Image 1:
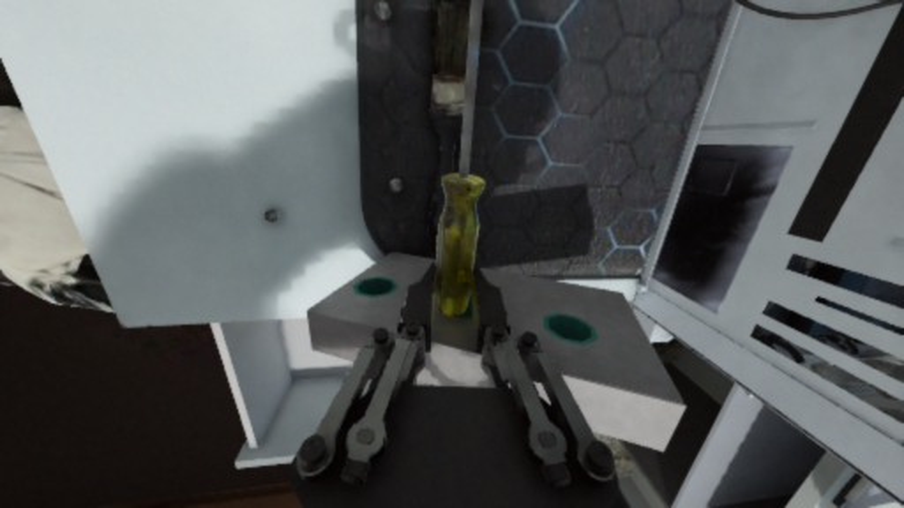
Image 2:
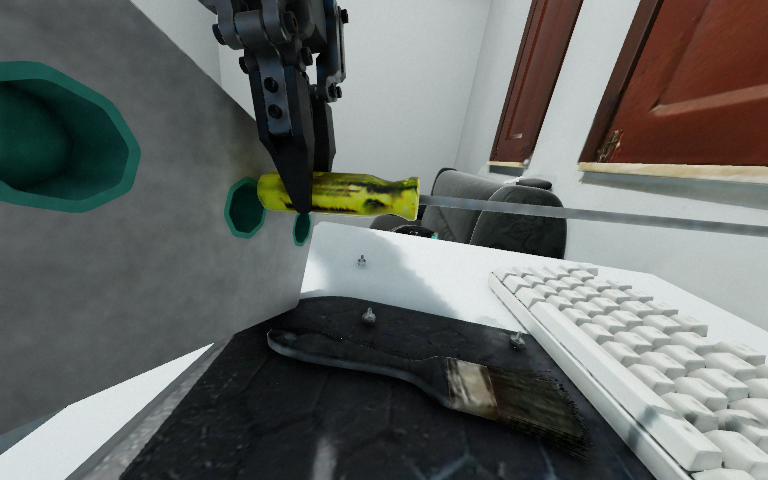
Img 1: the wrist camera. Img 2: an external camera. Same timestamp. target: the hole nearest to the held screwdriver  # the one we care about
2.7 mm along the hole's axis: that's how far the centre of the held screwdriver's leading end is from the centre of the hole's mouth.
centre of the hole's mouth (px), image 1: [464, 305]
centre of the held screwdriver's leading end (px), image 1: [450, 309]
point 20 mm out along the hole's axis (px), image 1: [466, 279]
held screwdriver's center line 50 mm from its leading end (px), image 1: [456, 238]
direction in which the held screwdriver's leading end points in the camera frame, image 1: [-0.07, 0.90, 0.43]
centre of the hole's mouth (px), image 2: [248, 208]
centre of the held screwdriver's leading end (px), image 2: [265, 190]
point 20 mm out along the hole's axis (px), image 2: [284, 214]
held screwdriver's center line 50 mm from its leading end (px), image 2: [352, 196]
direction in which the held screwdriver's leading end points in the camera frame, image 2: [-0.99, -0.09, 0.11]
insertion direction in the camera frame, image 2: [-0.98, -0.17, 0.09]
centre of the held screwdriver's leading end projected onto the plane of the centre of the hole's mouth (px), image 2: [260, 189]
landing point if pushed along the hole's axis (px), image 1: [450, 312]
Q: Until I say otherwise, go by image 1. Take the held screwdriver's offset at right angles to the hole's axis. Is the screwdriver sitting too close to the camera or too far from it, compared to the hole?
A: Too close
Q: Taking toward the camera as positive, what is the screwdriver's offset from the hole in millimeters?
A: 11 mm
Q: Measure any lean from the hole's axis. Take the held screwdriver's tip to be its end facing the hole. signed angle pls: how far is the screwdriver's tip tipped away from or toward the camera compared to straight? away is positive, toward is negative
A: +4°
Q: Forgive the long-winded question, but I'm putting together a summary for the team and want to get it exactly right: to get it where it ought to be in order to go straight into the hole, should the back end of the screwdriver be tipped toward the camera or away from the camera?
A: Away
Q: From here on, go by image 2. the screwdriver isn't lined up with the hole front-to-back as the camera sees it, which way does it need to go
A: forward, toward the camera
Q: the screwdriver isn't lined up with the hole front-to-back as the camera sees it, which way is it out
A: back, away from the camera
